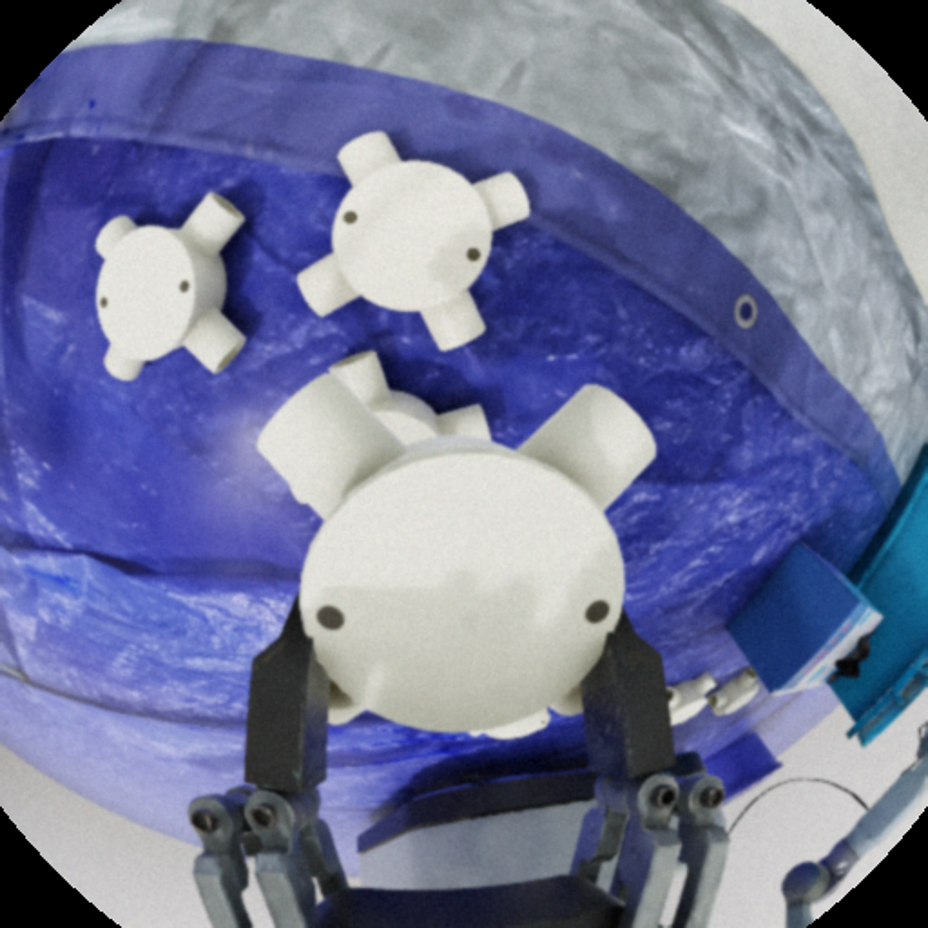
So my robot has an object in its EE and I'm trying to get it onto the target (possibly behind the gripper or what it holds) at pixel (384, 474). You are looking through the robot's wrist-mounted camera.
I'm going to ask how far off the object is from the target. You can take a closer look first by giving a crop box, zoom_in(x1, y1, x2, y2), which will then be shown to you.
zoom_in(170, 200, 710, 740)
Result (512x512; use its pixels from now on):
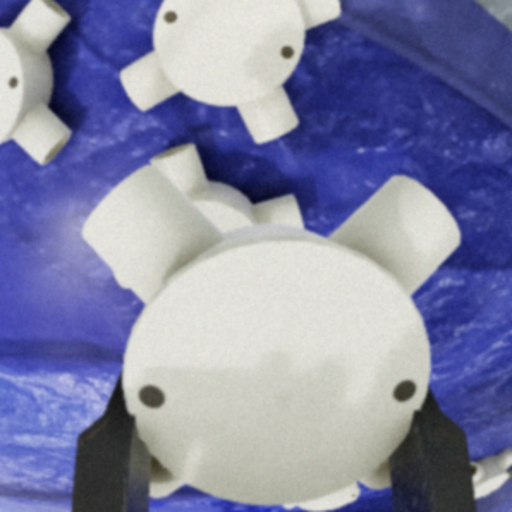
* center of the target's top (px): [203, 261]
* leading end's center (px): [268, 334]
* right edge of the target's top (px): [268, 261]
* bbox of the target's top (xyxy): [140, 199, 268, 313]
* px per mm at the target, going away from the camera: 1.7
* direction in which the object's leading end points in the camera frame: [-0.10, -0.16, 0.98]
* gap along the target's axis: 85.2 mm
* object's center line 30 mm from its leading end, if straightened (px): [281, 415]
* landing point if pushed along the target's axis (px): [251, 222]
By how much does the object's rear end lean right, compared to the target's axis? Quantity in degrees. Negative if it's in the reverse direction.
-1.7
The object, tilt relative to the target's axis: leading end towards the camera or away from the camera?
away
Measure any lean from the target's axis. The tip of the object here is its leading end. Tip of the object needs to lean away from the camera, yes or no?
No
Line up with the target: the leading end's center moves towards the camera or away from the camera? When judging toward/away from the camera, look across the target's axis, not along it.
away
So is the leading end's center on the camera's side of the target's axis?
yes
